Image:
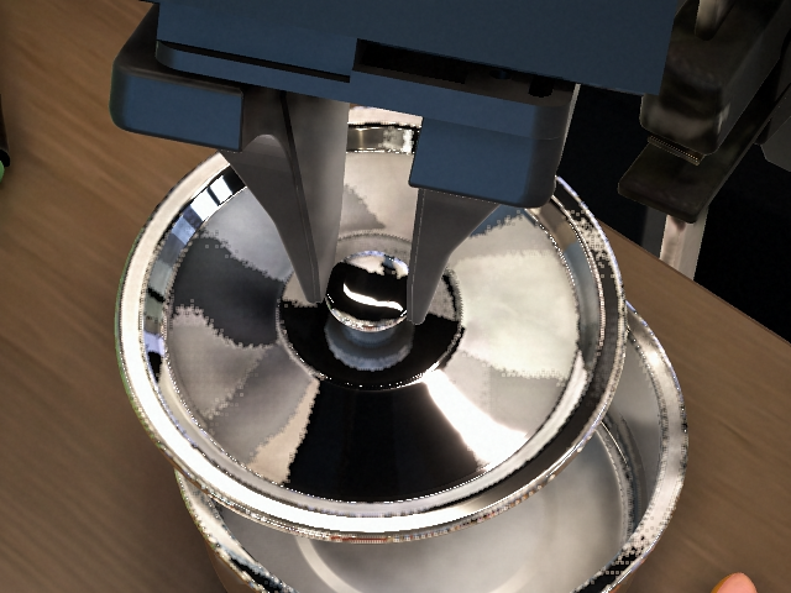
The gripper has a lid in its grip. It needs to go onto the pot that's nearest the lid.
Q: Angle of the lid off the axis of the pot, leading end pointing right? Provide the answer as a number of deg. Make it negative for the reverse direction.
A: 2
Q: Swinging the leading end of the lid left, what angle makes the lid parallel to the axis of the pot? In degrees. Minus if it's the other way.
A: 2
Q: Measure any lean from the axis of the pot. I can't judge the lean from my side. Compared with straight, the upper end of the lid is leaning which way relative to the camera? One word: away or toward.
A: toward
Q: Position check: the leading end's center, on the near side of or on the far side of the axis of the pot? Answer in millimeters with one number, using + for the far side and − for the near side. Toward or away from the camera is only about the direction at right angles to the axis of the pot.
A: 17.2
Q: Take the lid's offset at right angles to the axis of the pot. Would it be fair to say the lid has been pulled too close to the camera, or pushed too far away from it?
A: pushed
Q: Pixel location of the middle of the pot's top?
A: (429, 420)
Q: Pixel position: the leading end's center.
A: (371, 321)
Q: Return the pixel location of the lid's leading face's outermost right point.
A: (590, 330)
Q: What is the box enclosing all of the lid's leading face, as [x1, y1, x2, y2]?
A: [152, 143, 589, 514]
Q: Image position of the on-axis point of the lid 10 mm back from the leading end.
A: (370, 293)
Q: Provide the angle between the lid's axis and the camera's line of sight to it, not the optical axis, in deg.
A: 32°
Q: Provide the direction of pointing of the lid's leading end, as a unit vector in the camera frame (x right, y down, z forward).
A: [0.00, 0.53, 0.85]
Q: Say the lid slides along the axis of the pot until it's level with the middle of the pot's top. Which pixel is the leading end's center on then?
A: (370, 343)
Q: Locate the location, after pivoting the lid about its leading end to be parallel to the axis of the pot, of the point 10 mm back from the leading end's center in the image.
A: (372, 289)
